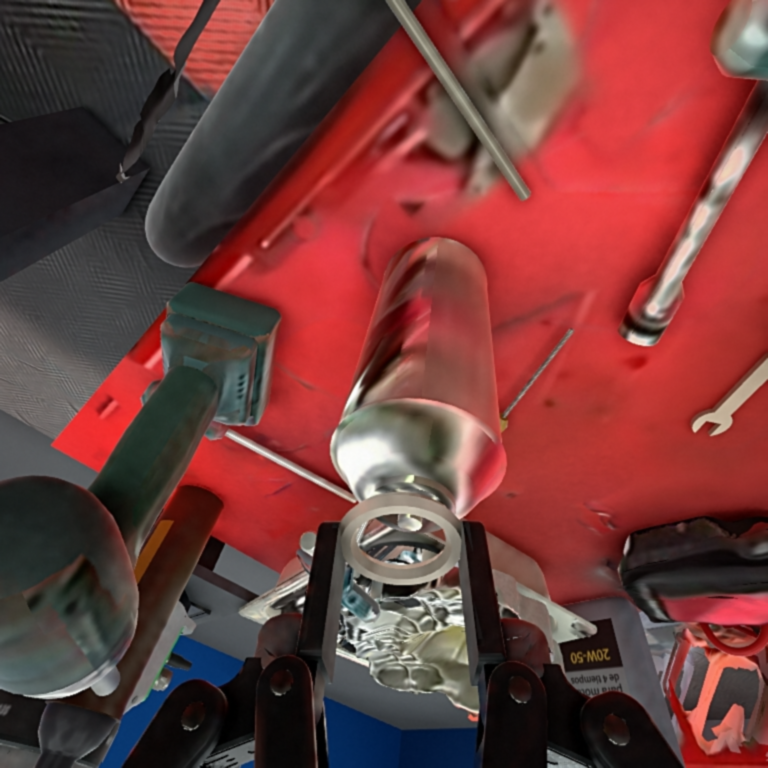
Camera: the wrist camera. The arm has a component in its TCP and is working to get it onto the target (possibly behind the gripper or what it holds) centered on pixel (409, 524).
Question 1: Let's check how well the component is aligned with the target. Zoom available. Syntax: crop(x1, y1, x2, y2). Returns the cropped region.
crop(330, 430, 530, 630)
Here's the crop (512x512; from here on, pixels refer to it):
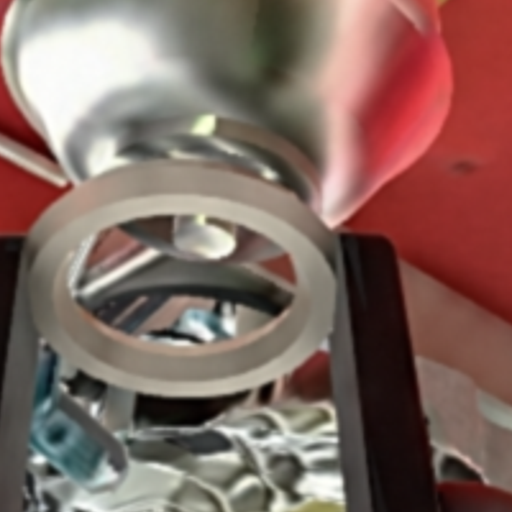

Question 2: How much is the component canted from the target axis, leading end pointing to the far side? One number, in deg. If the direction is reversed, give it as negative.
+9

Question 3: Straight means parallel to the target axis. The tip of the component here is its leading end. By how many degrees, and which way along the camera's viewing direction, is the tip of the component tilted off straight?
9° away from the camera

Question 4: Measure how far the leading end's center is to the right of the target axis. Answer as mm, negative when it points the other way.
-2

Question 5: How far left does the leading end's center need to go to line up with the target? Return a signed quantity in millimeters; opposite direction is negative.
-2

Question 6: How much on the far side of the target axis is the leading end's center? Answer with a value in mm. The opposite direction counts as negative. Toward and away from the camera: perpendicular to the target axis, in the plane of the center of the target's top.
0

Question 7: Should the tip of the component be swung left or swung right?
It should be swung right.

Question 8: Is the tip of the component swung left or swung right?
It's swung left.

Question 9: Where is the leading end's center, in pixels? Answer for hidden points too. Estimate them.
(181, 266)

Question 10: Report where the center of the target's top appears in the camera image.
(203, 241)

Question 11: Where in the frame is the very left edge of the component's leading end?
(25, 255)

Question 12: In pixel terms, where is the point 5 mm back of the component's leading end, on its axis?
(181, 299)

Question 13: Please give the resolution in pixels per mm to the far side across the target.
4.2

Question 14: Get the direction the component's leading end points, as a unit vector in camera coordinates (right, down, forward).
[0.05, -0.52, 0.85]

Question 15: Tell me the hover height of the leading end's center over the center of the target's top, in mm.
4

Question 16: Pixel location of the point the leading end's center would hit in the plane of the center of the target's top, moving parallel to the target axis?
(184, 240)

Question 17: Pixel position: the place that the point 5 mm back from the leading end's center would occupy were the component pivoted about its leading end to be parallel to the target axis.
(177, 303)
